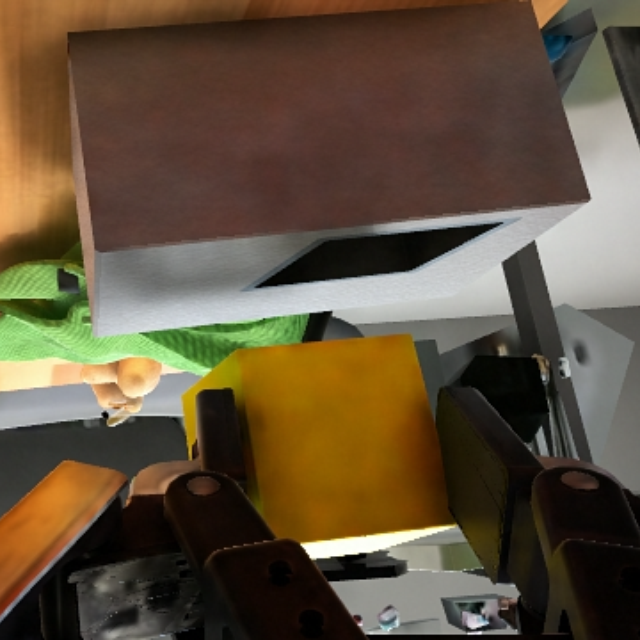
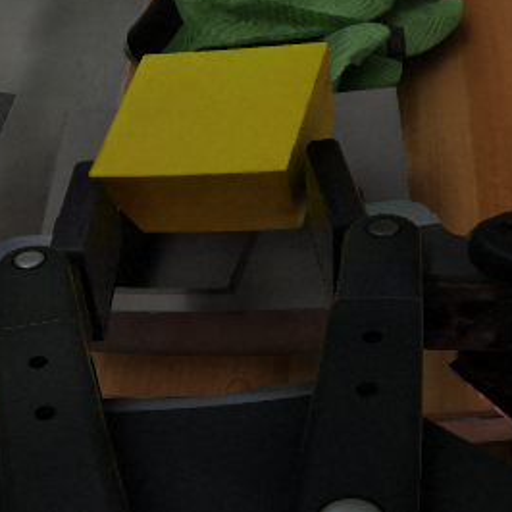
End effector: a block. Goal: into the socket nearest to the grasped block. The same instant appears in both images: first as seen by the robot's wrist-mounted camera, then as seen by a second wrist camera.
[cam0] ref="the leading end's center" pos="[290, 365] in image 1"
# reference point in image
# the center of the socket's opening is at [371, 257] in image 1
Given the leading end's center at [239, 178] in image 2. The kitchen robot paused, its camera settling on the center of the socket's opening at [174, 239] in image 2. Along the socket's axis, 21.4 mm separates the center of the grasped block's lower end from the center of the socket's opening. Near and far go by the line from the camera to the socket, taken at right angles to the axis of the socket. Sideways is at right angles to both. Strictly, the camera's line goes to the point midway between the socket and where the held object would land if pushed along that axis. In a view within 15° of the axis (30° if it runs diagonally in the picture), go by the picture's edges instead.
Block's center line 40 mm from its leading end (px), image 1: [326, 545]
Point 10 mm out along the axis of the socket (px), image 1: [381, 298]
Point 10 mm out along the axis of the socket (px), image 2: [164, 224]
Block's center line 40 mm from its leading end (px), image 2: [208, 112]
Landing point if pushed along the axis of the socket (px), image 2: [253, 214]
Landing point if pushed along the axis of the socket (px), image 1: [273, 276]
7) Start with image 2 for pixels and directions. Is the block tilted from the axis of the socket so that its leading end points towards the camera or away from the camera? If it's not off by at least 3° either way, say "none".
Away
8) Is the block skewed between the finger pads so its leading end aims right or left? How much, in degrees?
Right, 7°
